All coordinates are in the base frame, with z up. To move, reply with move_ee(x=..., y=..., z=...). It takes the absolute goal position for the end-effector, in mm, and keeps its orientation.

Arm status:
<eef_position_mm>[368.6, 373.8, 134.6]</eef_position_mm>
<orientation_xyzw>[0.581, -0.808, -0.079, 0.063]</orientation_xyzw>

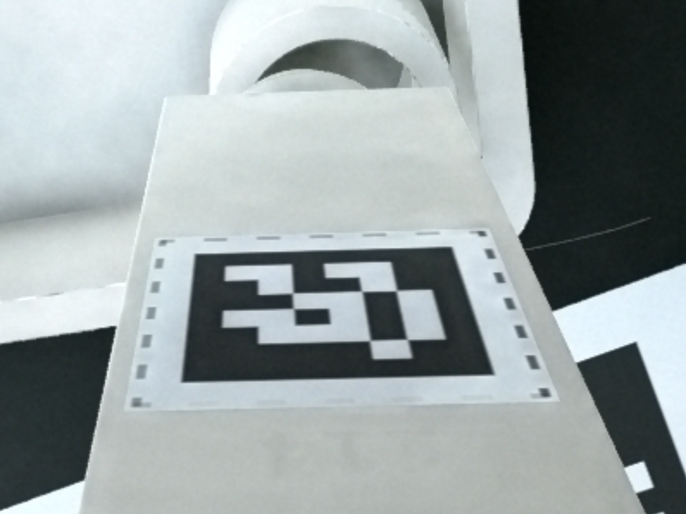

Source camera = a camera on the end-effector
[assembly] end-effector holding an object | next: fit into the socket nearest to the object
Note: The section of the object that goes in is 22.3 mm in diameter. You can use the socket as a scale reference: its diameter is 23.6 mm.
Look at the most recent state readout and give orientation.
[0.581, -0.808, -0.079, 0.063]
